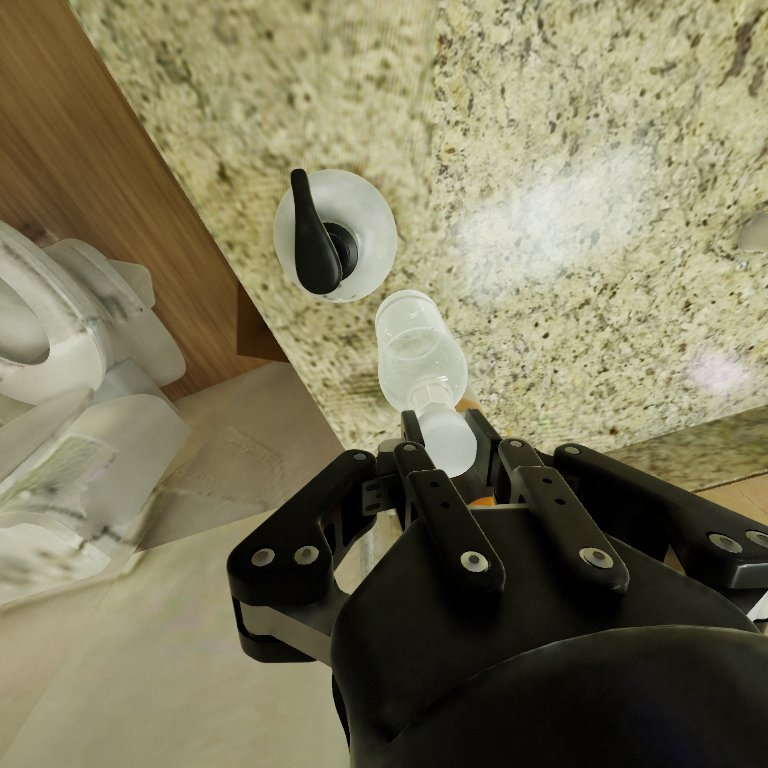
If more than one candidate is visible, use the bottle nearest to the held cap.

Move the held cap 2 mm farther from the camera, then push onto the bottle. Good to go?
Not yet. Tilt the held cap's tail end 4° left and 12° farther from the camera, pivoting on its leading end. Then make that move, and guide it straight on.

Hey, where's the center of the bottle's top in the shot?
(435, 417)

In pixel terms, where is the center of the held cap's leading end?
(439, 433)

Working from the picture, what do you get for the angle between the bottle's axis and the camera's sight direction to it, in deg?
38°

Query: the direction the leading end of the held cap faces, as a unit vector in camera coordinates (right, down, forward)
[-0.04, -0.32, 0.95]

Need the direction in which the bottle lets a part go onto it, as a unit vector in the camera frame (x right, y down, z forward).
[-0.04, -0.51, 0.86]

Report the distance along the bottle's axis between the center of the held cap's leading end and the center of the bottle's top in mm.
16 mm

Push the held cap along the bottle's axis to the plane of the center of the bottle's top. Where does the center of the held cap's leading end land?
(434, 414)

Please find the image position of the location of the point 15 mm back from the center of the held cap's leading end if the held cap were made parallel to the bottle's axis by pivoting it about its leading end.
(445, 454)

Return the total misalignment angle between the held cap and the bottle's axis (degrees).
13°
